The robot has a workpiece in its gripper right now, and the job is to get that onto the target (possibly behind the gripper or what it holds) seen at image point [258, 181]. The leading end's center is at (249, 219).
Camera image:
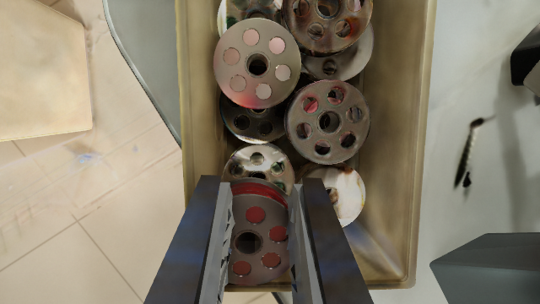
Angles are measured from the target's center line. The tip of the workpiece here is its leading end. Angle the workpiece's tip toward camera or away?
away

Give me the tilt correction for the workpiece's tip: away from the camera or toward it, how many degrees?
Away from the camera, 8°

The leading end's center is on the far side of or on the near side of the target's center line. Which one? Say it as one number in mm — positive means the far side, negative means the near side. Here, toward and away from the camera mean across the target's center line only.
5.7

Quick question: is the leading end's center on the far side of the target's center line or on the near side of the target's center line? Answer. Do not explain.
far side

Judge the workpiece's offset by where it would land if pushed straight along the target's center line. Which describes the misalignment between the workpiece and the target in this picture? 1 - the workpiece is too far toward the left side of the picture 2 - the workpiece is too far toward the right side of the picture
1
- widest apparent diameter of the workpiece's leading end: 93 px
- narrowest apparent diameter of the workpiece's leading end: 81 px
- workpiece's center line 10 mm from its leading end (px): (248, 240)
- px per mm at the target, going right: 2.8
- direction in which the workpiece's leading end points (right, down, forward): [-0.04, -0.30, 0.95]
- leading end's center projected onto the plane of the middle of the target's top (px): (251, 196)
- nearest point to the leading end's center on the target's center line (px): (258, 200)
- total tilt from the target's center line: 8°
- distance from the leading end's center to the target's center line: 6.1 mm
